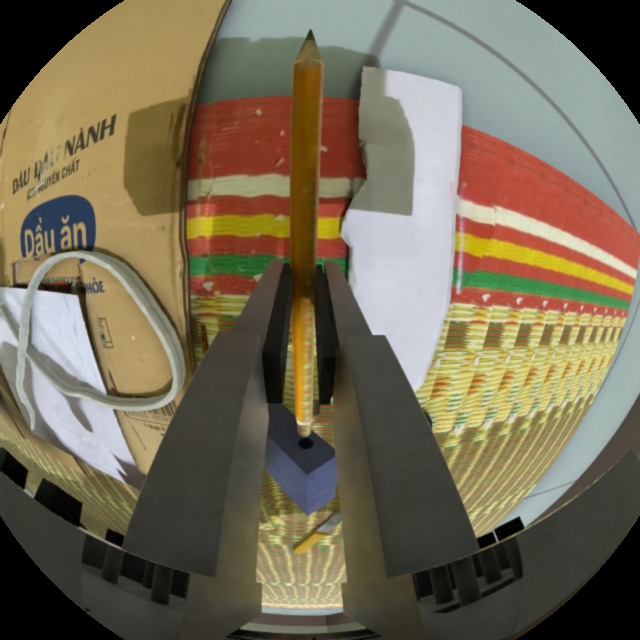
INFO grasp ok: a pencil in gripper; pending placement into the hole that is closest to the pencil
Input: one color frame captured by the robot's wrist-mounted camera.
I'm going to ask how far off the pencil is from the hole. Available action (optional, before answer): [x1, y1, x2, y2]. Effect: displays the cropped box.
[250, 370, 350, 470]
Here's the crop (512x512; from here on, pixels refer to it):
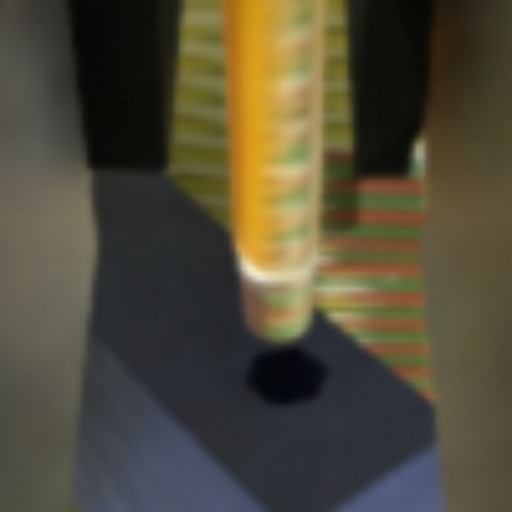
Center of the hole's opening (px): (286, 375)
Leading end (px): (278, 317)
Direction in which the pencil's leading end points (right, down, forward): [-0.04, 0.83, 0.55]
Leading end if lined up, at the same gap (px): (285, 302)
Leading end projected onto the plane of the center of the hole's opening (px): (279, 390)
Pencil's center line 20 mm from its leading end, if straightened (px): (276, 167)
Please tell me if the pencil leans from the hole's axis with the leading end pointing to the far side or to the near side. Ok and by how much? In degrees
Far side, 12°
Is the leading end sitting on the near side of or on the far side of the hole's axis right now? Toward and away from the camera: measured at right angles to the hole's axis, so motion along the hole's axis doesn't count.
Near side
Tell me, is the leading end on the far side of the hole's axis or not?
No
